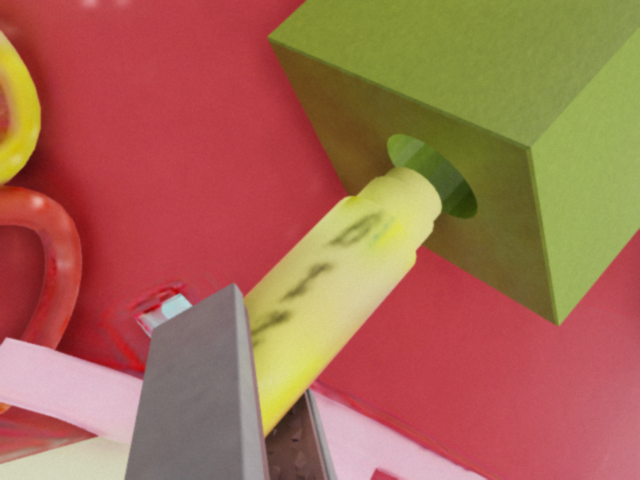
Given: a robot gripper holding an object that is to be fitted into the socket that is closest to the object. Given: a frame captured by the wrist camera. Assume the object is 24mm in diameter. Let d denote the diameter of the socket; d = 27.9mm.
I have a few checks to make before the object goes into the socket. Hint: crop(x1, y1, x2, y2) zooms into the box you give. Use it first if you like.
crop(190, 30, 580, 420)
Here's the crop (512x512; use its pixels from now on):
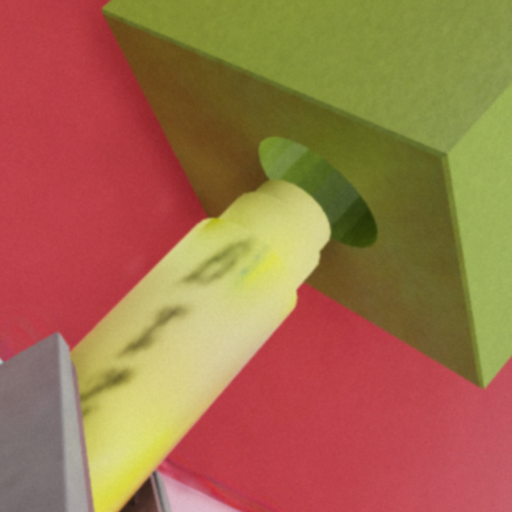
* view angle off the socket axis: 67.7°
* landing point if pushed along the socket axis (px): (300, 207)
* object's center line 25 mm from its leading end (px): (216, 298)
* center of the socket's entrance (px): (316, 193)
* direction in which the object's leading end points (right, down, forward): [0.63, -0.64, 0.44]
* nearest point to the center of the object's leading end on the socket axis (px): (308, 202)
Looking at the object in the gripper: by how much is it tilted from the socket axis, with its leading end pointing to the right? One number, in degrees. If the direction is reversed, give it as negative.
-0.2
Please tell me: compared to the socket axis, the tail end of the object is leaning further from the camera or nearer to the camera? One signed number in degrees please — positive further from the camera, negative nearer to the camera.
-13.9
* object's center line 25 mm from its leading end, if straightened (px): (208, 305)
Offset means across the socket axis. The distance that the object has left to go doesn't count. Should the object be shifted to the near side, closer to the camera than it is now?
Yes
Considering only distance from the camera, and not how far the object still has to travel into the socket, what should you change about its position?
Move it closer to the camera
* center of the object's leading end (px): (293, 215)
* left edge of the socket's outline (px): (260, 142)
